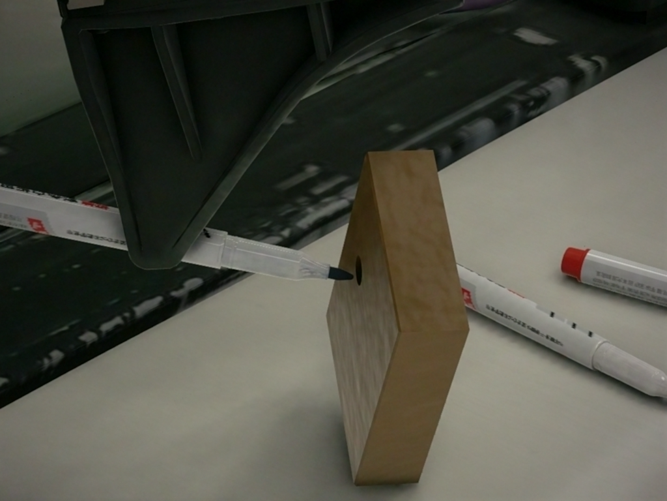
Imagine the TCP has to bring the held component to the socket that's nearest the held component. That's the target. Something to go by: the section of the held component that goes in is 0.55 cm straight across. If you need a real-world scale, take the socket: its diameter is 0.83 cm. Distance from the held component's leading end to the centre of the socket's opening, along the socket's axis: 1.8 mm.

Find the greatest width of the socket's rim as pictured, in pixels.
31
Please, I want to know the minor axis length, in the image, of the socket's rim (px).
6
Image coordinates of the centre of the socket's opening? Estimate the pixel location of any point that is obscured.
(358, 270)
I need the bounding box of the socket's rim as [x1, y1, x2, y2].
[355, 255, 362, 285]
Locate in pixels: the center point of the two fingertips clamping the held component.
(195, 246)
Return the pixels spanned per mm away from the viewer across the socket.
0.8
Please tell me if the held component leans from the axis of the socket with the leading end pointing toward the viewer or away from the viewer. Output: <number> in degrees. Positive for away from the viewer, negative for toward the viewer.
-10
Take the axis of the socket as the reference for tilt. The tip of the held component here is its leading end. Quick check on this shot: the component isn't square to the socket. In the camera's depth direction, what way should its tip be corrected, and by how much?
Away from the camera, 10°
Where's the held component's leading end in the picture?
(353, 277)
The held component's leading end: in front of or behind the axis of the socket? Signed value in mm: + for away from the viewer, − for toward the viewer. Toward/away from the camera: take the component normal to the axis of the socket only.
-1.5
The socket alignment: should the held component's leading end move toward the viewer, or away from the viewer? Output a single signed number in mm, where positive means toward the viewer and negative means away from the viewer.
-1.5
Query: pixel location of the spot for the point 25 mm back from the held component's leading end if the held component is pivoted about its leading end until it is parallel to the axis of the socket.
(262, 280)
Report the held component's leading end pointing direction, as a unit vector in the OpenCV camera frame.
[0.98, 0.20, 0.02]
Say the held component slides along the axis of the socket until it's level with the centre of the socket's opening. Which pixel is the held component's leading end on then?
(360, 277)
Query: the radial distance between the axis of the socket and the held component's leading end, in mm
2.4
